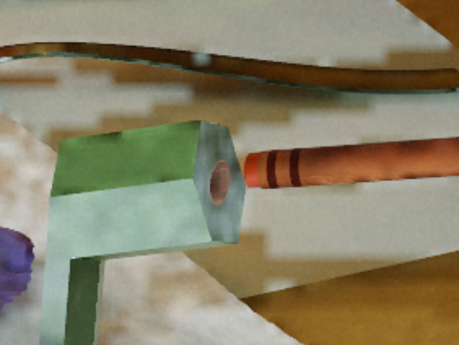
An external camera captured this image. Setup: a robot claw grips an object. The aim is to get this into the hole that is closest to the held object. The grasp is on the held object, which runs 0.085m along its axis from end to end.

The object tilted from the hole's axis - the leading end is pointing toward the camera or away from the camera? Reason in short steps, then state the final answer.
If it were straight, the object would be seen about 68° from end-on
It's seen about 80° from end-on
Its rear end leans 80 - 68 = 12° away from the camera, so its leading end points toward the camera
=> Toward
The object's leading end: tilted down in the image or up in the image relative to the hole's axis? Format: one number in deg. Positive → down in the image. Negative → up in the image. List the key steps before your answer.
Leading end at (247, 171)
30 mm back along its center line: (386, 161)
If it were straight, that would be at (379, 153)
The difference has a component of 8.5 px down in the image
At about 4.74 px/mm, that's 8.5 / 4.74 = 1.8 mm
Its rear end leans asin(1.8 / 30) = 3° that way, so its leading end points up in the image
=> -3
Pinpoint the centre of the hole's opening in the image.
(219, 182)
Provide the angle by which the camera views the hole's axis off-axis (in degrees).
68
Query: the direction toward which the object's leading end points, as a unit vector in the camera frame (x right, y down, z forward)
[-0.97, 0.06, 0.24]
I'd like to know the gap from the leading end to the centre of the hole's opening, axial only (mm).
6.6
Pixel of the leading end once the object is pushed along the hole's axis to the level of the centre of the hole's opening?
(219, 174)
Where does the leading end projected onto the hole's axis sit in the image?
(248, 178)
